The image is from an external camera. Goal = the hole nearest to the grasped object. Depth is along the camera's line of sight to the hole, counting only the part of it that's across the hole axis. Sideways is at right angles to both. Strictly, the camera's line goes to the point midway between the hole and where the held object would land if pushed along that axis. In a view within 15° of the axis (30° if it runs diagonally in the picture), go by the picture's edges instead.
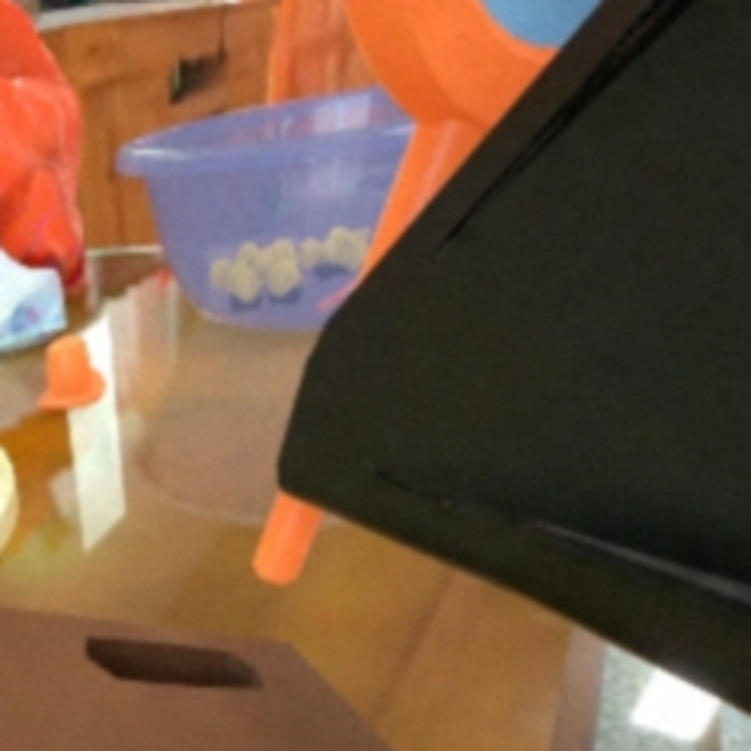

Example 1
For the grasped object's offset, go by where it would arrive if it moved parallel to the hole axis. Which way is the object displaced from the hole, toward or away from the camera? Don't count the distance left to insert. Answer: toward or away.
away

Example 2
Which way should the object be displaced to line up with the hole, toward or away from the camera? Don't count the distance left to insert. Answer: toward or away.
toward

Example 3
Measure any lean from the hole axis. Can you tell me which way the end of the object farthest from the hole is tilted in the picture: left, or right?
Left

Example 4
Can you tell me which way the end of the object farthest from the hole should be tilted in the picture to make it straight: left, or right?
Right

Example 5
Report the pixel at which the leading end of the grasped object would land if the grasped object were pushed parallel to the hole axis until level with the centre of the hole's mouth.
(212, 675)

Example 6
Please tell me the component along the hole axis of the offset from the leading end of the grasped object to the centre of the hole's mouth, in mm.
11.6 mm

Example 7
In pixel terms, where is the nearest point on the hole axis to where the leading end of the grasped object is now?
(234, 567)

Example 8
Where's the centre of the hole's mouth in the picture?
(179, 664)

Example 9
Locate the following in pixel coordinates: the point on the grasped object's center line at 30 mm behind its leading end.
(423, 191)

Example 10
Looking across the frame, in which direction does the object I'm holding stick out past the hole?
To the right.

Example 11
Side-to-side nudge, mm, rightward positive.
-3.8 mm

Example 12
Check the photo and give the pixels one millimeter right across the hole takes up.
9.2

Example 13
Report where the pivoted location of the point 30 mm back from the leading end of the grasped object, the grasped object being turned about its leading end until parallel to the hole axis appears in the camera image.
(492, 216)

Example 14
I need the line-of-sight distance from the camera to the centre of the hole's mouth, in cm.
8.0 cm

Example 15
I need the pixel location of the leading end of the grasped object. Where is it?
(270, 581)
